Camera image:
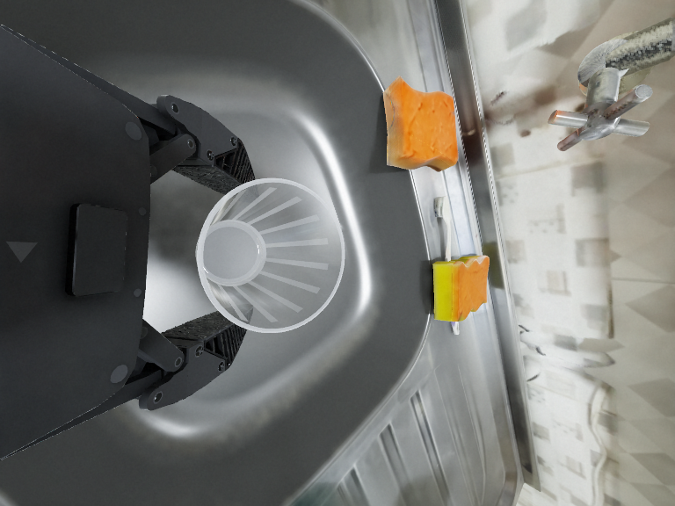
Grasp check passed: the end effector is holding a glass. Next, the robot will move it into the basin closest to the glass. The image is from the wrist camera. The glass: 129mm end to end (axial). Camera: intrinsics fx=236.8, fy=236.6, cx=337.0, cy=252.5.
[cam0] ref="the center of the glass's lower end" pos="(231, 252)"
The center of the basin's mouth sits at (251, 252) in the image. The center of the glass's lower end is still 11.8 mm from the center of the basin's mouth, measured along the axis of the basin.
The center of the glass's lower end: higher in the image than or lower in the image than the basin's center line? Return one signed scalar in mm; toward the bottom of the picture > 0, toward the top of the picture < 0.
1

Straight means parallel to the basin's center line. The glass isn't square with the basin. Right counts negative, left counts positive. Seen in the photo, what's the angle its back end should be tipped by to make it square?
2°

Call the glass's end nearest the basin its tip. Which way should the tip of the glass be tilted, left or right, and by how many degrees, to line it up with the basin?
Right, 2 degrees
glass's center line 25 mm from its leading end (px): (237, 253)
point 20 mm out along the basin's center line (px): (256, 252)
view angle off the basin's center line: 15 deg
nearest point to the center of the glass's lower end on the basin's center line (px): (254, 252)
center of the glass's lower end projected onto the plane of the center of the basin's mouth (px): (228, 252)
